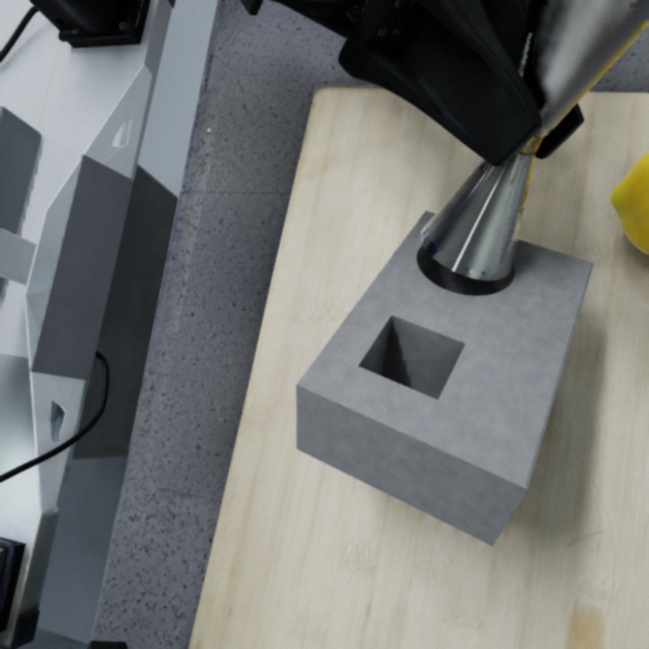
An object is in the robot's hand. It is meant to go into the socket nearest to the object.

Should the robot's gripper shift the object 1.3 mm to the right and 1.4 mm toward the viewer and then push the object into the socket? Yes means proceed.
No. Tilt the object's rear end 10.1 degrees to the left and 6.1 degrees toward the viewer, pivoting on its leading end. Then make that move, and slide it straight in.
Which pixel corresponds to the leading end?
(465, 249)
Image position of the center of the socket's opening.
(465, 263)
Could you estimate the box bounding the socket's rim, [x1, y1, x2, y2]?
[416, 234, 515, 295]
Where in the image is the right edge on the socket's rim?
(515, 274)
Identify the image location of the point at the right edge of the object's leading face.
(511, 268)
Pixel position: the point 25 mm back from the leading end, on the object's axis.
(491, 199)
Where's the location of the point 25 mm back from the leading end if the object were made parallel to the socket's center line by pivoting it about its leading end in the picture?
(479, 199)
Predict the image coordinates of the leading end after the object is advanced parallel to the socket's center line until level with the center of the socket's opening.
(463, 260)
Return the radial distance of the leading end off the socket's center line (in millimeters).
1.9
